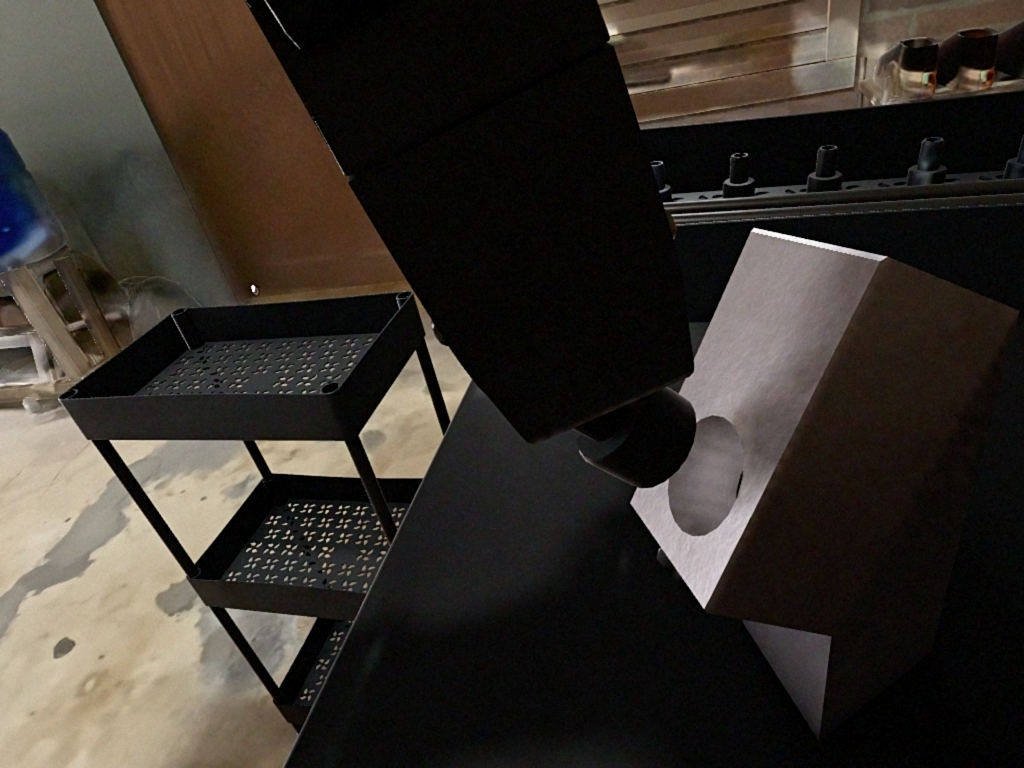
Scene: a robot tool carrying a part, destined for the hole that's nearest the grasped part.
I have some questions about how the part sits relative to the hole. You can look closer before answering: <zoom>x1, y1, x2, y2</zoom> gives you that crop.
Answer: <zoom>510, 320, 780, 590</zoom>
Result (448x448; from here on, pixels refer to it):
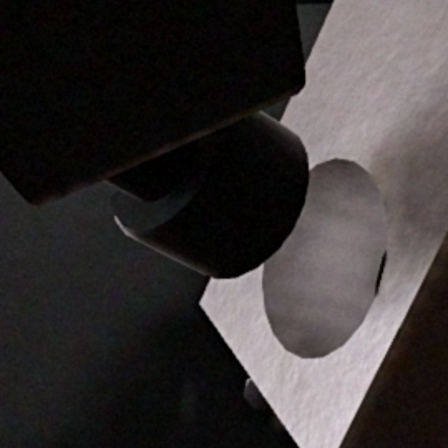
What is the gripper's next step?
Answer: Tilt the part's tail end 11° toward the bottom of the picture and 9° to the far side, pivoting on its leading end. Shift the part 4.2 mm toward the bottom of the picture and 2.8 mm to the far side. Then guide it straight in.
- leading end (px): (249, 203)
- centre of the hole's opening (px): (319, 256)
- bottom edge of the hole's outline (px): (295, 356)
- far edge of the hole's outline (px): (267, 241)
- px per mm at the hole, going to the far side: 4.7
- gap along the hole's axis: 13.2 mm
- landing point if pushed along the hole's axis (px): (340, 227)
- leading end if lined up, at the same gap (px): (229, 233)
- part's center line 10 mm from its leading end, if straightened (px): (176, 183)
